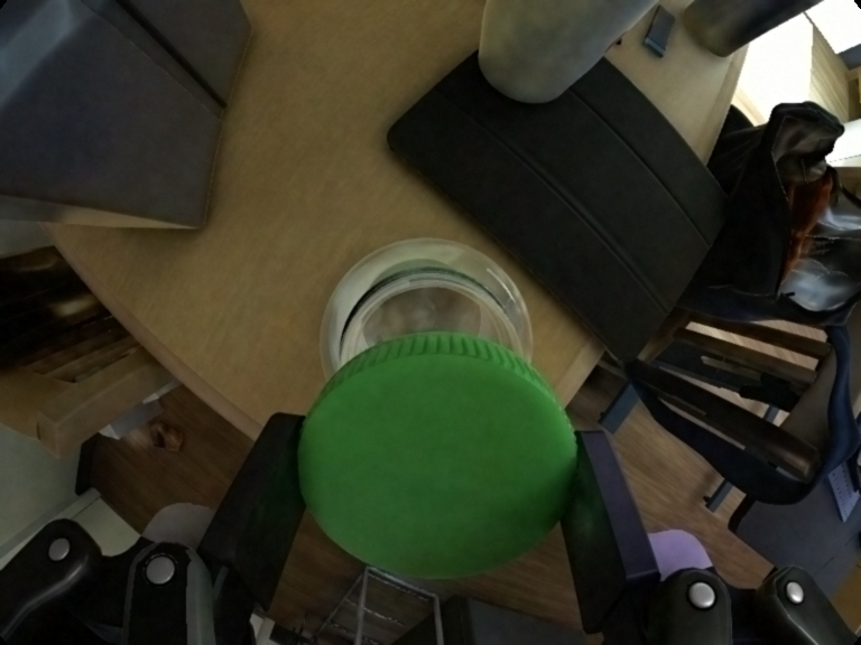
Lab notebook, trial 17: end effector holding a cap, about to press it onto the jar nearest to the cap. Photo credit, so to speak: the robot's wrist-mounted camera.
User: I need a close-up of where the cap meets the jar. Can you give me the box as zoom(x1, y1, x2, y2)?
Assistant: zoom(230, 190, 670, 630)
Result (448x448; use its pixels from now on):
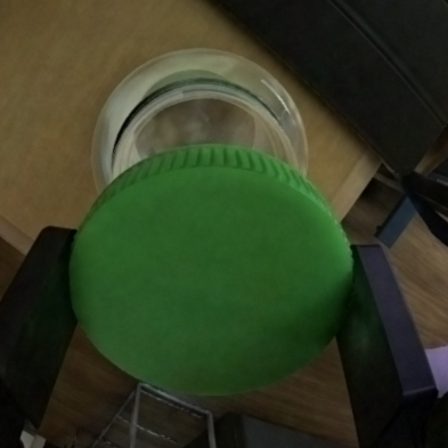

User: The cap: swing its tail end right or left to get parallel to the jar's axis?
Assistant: Right

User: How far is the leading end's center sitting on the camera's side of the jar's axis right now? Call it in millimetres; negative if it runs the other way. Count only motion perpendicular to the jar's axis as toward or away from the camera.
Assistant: -16

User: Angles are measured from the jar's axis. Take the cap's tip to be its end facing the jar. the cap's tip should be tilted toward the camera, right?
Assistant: no

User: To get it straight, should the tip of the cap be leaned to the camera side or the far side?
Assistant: Lean it 4.5° to the far side.

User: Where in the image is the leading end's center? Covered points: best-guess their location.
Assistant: (210, 274)

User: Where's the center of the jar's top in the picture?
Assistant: (206, 189)

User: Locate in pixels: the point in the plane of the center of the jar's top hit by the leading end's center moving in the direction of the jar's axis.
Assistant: (207, 248)

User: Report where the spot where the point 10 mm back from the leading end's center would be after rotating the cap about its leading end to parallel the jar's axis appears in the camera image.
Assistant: (213, 297)
